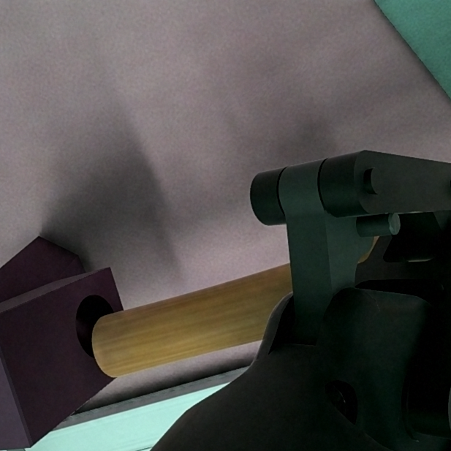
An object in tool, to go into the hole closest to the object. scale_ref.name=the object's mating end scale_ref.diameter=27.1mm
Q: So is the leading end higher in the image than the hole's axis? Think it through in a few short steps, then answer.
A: Leading end at (108, 346), hole at (97, 326)
Gap along the axis ≈ 4.3 mm
Pushed straight in, it lands at (100, 348)
Its miss has a component of 22.1 px down in the image
Scale that way ≈ 2.29 px/mm
Offset = 22.1 / 2.29 = 9.7 mm
=> no

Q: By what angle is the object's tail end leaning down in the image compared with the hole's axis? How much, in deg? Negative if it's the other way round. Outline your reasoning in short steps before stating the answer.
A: Leading end at (108, 346)
50 mm back along its center line: (212, 318)
If it were straight, that would be at (209, 328)
The difference has a component of 8.3 px up in the image
At about 2.52 px/mm, that's 8.3 / 2.52 = 3.3 mm
Its tail end leans asin(3.3 / 50) = 4° that way, so its leading end points down in the image
=> -4

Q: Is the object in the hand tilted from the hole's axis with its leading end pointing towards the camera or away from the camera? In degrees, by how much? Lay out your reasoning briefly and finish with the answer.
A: If it were straight, the object would be seen about 52° from end-on
It's seen about 58° from end-on
Its tail end leans 58 - 52 = 6° away from the camera, so its leading end points towards the camera
=> 6° towards

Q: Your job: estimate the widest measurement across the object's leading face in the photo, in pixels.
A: 62

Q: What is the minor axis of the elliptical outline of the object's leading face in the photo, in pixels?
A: 33

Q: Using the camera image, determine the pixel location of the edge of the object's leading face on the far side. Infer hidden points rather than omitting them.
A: (123, 343)

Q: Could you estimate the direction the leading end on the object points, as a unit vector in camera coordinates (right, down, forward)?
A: [-0.91, 0.29, 0.28]

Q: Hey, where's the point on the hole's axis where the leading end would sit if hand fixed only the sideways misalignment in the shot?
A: (105, 324)
